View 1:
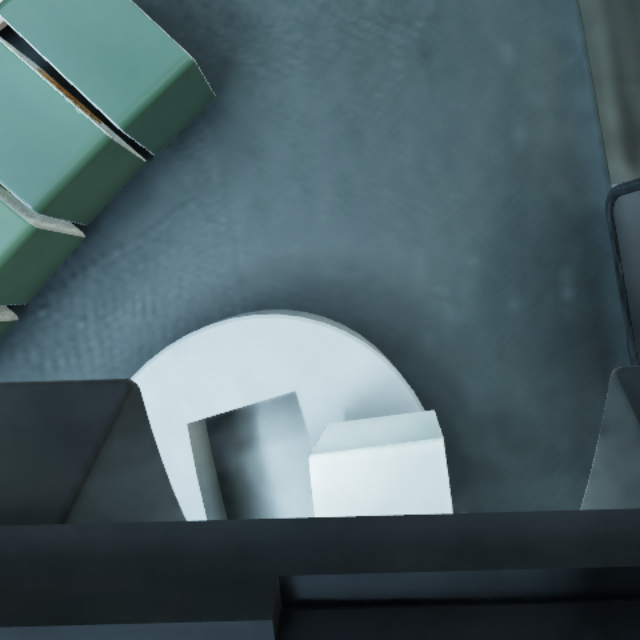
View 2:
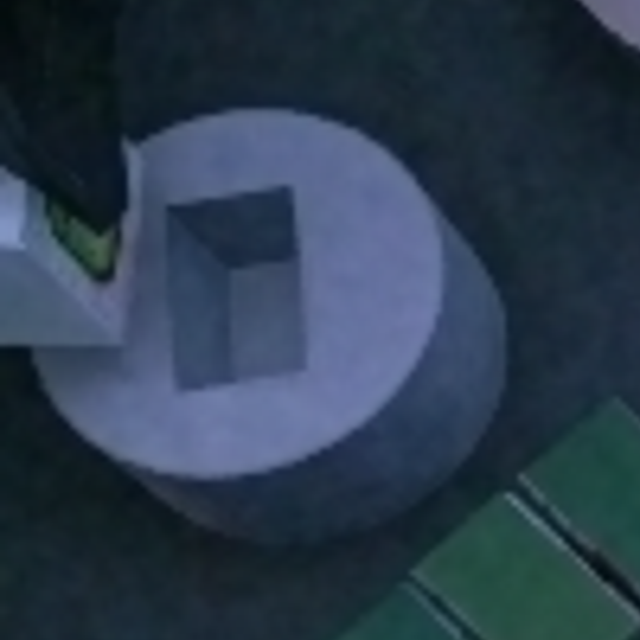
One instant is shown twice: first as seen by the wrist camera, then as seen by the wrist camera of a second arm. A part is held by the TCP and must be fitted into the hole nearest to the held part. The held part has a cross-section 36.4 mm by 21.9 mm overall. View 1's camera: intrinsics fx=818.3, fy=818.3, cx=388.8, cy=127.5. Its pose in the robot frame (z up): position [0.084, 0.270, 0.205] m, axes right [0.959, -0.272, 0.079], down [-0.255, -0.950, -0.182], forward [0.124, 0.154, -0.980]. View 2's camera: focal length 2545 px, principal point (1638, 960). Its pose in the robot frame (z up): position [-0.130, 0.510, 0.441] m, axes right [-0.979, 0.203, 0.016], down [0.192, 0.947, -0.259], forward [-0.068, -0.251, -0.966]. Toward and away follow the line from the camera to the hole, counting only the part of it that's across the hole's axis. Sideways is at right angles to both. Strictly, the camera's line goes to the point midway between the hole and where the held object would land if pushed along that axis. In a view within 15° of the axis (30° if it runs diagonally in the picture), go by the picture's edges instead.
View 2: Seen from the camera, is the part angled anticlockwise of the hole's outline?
No

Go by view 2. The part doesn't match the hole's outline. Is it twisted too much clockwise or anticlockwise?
clockwise

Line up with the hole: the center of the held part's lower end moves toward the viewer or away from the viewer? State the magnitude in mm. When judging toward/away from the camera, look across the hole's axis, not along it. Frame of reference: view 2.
toward, 20.2 mm

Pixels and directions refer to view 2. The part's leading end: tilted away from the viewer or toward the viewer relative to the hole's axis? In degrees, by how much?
away, 5 deg
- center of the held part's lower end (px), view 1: (392, 514)
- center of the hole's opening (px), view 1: (264, 502)
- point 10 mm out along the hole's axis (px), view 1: (260, 516)
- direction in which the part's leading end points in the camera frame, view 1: [0.01, 0.21, 0.98]
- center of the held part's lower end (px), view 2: (72, 252)
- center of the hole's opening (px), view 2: (234, 288)
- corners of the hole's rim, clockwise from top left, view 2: (162, 207), (293, 184), (308, 370), (174, 394)
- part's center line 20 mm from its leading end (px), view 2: (14, 194)
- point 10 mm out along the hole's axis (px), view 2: (205, 258)
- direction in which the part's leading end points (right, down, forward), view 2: [-0.11, 0.22, 0.97]
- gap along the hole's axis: 7.3 mm
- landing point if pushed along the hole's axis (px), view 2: (96, 273)
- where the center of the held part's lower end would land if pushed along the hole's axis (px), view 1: (389, 504)
